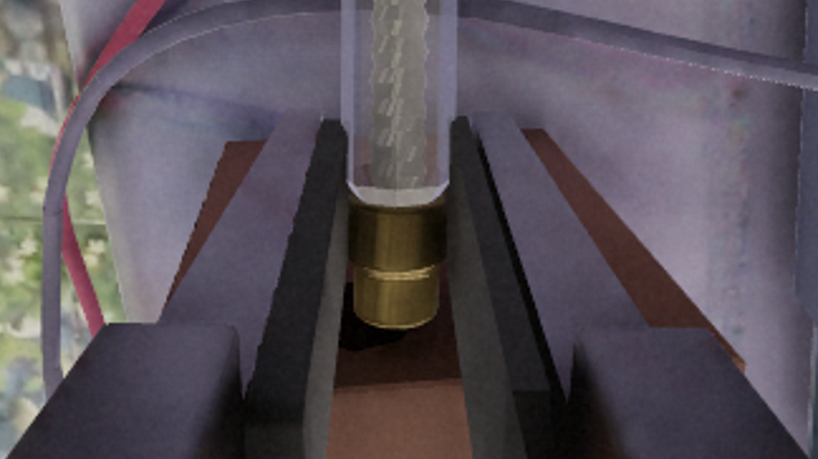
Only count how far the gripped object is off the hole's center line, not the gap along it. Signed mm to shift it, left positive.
4 mm

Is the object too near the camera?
Yes

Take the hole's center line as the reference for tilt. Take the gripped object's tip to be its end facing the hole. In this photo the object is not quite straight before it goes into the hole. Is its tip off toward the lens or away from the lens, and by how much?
Toward the lens, 10°

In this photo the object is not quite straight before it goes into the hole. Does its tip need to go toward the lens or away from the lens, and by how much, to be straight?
Away from the lens, 10°

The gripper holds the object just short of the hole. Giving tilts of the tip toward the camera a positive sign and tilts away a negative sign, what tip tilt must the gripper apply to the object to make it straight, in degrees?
-10°
